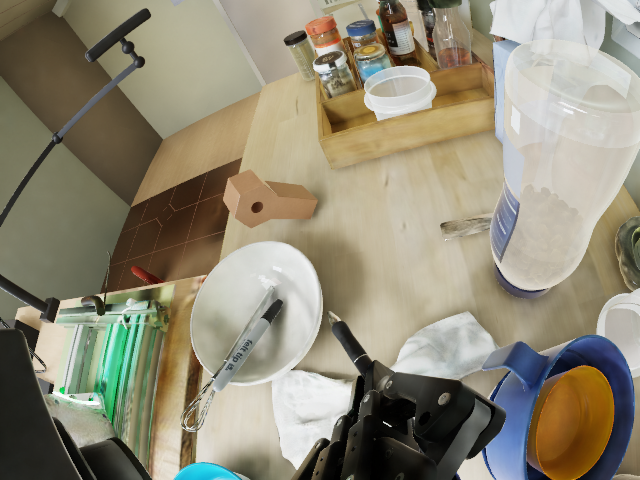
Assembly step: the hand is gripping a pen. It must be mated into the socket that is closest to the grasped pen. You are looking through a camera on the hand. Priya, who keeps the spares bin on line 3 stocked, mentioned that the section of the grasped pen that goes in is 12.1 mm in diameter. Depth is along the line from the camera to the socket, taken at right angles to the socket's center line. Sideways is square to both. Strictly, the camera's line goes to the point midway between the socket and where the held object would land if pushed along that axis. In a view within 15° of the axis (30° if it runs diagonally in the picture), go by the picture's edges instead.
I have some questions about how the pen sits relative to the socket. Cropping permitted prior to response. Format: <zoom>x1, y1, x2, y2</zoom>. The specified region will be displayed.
<zoom>200, 140, 460, 400</zoom>
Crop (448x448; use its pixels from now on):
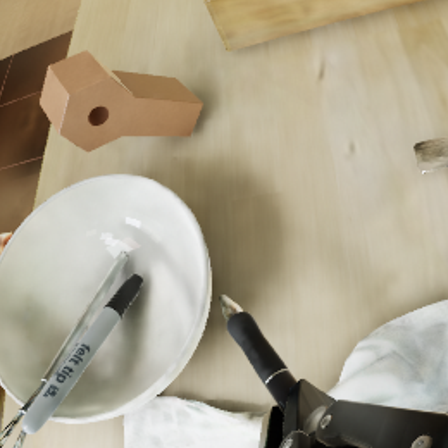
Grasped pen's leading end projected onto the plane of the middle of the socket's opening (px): (91, 125)
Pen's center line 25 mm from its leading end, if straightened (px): (254, 337)
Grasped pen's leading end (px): (221, 296)
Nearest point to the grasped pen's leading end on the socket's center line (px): (232, 284)
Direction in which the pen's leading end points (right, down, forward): [-0.45, -0.56, 0.70]
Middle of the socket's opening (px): (98, 116)
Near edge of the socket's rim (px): (93, 108)
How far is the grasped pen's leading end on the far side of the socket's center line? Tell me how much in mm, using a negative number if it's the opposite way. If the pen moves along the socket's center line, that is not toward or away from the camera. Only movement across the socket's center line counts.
+2
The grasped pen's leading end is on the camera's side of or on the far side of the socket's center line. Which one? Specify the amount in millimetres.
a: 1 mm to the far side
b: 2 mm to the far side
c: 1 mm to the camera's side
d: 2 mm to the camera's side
b
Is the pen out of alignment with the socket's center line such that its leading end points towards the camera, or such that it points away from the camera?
Away
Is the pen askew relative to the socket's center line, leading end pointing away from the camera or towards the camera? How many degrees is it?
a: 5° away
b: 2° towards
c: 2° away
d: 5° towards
a
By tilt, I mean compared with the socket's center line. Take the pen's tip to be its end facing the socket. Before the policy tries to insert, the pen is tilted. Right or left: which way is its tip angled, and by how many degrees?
Right, 4 degrees
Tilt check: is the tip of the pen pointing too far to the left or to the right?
right
